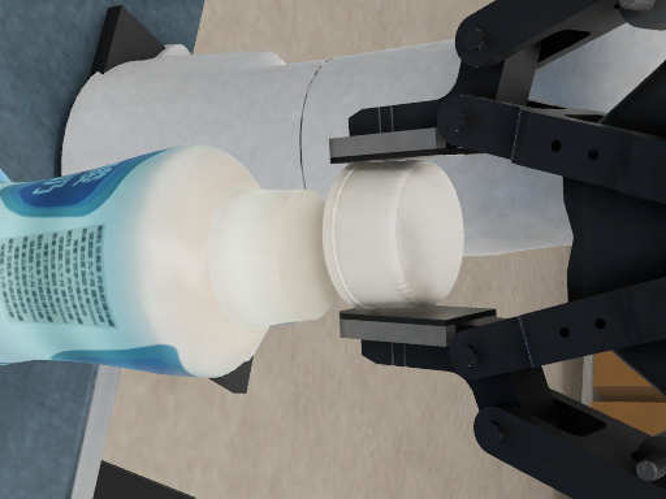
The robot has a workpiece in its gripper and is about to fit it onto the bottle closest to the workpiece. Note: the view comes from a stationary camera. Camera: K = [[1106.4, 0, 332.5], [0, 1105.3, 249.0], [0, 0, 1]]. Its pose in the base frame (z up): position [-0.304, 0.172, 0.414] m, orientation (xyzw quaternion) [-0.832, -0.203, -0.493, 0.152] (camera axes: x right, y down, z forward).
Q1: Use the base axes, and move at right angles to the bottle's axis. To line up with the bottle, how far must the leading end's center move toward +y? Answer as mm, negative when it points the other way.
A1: -10
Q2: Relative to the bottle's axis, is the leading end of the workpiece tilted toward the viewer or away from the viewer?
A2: away
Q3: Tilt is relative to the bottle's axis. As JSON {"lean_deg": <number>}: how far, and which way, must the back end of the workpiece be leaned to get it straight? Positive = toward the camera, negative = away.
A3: {"lean_deg": -5}
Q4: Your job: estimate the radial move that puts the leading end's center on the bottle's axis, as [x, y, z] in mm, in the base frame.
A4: [-9.0, -10.2, 0.0]
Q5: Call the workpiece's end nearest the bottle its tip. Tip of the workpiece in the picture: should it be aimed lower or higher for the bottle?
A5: lower
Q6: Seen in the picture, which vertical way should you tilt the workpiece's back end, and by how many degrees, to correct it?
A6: Up, 2°
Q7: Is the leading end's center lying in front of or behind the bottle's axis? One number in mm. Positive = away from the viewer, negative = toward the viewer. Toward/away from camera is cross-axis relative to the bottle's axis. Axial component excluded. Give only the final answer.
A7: 13
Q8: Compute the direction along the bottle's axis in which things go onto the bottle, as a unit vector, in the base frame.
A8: [0.00, 0.00, -1.00]
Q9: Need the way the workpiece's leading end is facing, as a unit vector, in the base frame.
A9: [0.07, 0.07, -1.00]
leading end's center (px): (363,235)
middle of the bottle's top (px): (310,254)
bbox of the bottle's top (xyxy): [276, 189, 340, 320]
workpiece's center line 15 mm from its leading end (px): (411,234)
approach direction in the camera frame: [-0.88, 0.05, 0.47]
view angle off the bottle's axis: 61 degrees
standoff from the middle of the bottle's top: 10 mm
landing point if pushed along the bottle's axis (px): (332,237)
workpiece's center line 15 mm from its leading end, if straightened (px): (413,232)
